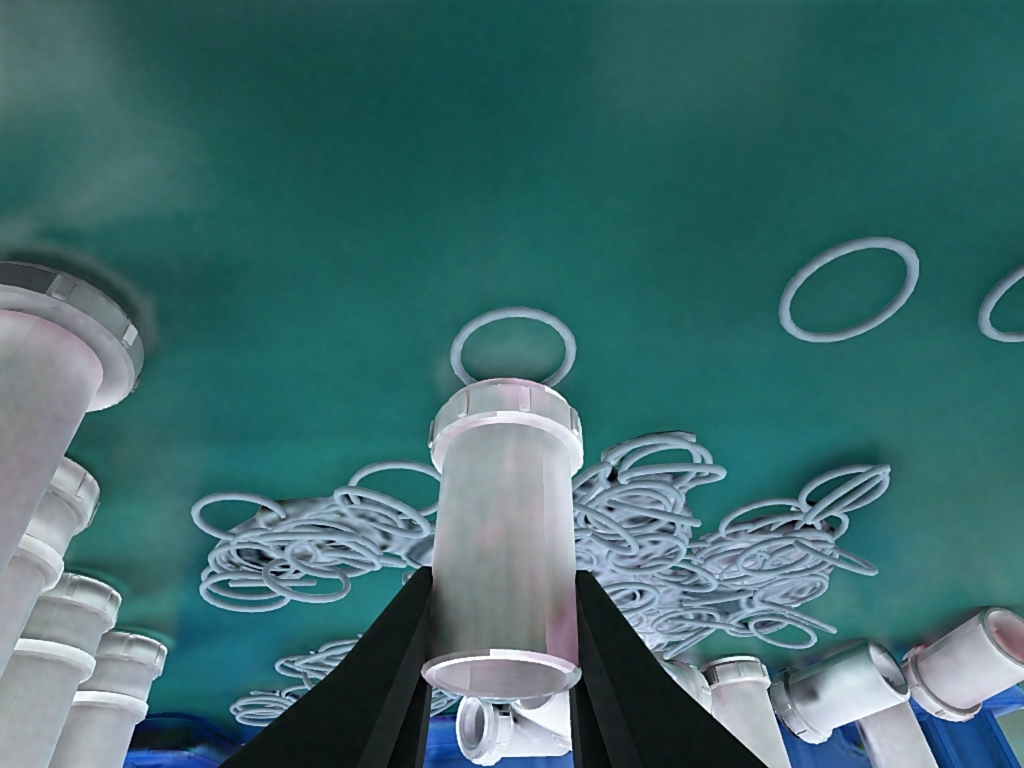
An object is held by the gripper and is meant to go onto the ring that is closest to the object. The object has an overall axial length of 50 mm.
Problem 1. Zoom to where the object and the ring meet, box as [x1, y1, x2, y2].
[210, 190, 750, 730]
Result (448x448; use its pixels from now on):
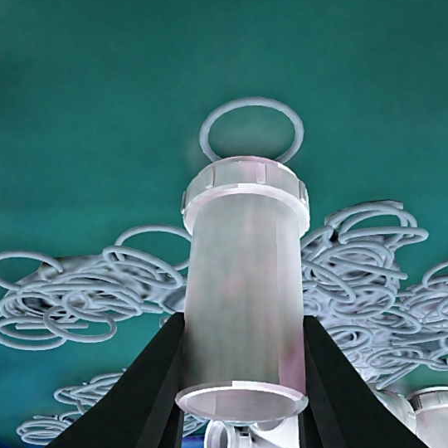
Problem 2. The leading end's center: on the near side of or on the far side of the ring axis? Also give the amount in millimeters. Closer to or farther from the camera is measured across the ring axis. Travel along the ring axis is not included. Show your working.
Leading end at (247, 188), ring at (251, 139)
Gap along the axis ≈ 2.8 mm
Pushed straight on, it lands at (246, 180)
Its miss has a component of 39.8 px to the far side
Scale that way ≈ 2.76 px/mm
Offset = 39.8 / 2.76 = 14.4 mm
Answer: Far side, 14.4 mm
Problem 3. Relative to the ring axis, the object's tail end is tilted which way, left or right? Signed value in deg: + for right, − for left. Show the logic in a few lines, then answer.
Leading end at (247, 188)
50 mm back along its center line: (241, 404)
If it were straight, that would be at (263, 401)
The difference has a component of 22.9 px left
At about 5.43 px/mm, that's 22.9 / 5.43 = 4.2 mm
Its tail end leans asin(4.2 / 50) = 5° that way, so its leading end points right
Answer: -5
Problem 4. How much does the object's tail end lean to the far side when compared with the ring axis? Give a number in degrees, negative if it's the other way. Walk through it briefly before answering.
If it were straight, the object would be seen about 51° from end-on
It's seen about 53° from end-on
Its tail end leans 53 - 51 = 2° to the far side, so its leading end points to the near side
Answer: 2
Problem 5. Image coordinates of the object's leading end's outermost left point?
(193, 189)
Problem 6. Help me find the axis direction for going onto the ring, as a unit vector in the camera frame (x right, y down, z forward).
[-0.07, -0.74, 0.67]
